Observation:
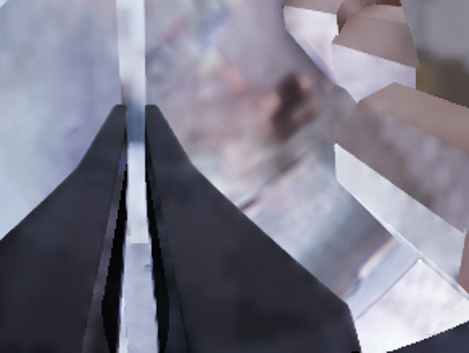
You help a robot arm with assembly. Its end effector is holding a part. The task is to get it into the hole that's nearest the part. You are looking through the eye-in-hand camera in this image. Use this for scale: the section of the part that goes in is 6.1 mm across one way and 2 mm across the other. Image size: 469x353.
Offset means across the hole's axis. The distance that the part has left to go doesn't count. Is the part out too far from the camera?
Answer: Yes

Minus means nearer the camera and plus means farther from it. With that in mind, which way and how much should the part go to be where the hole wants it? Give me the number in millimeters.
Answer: -3 mm

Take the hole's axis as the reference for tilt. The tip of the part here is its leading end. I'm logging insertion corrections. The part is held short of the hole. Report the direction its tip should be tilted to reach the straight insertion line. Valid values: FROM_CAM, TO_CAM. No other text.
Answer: FROM_CAM

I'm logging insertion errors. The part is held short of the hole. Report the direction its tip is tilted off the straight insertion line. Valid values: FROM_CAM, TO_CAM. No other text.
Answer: TO_CAM

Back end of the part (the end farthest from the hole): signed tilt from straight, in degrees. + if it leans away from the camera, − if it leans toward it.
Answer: 3°

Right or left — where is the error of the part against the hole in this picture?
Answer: Left
